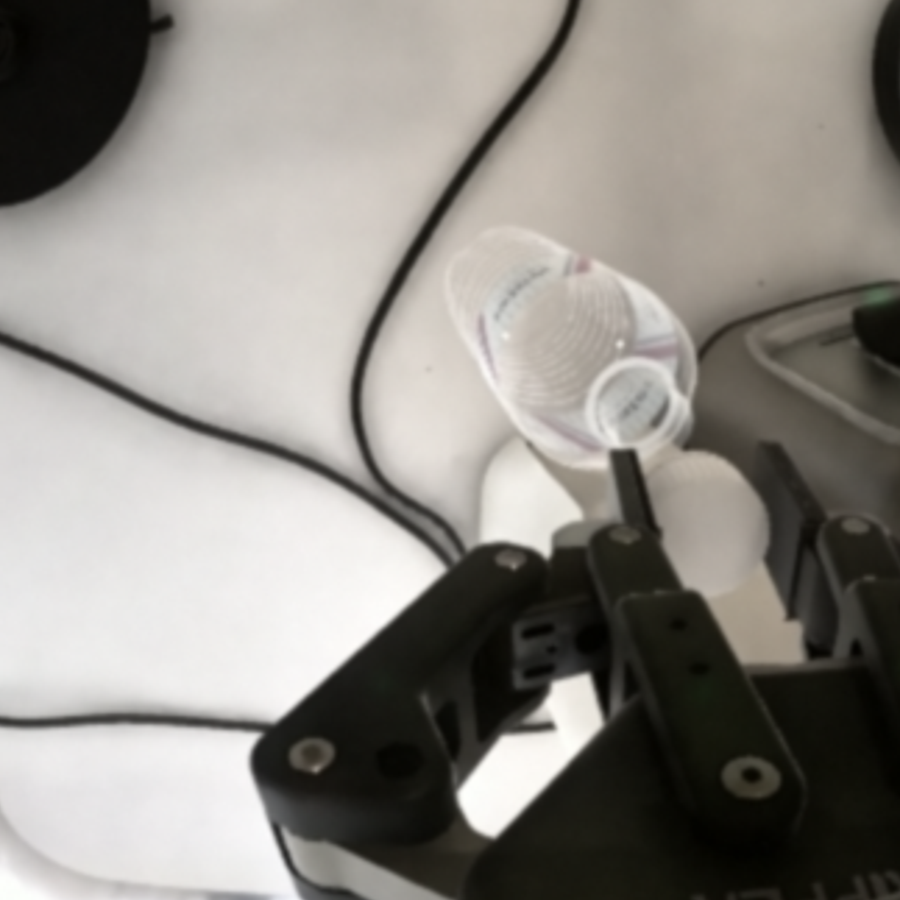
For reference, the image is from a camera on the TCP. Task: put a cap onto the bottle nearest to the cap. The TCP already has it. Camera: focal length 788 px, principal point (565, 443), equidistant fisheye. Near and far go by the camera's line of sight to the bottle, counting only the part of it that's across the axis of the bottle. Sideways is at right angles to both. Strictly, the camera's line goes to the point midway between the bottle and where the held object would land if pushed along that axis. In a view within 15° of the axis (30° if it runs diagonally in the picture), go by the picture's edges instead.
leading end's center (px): (690, 511)
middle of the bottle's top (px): (655, 426)
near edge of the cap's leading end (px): (650, 468)
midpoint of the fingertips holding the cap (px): (692, 487)
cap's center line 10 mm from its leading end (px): (699, 526)
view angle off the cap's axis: 21°
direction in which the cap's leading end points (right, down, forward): [-0.04, -0.23, 0.97]
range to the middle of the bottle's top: 21.2 cm
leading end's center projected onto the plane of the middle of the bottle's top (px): (625, 441)
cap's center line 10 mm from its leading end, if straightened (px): (710, 532)
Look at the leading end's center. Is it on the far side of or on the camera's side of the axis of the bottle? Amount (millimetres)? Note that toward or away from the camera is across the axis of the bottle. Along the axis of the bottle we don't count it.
3.2 mm to the camera's side
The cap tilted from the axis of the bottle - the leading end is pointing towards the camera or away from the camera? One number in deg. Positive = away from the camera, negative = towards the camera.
17
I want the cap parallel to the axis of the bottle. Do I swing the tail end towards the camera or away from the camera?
away
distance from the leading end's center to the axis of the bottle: 9.0 mm
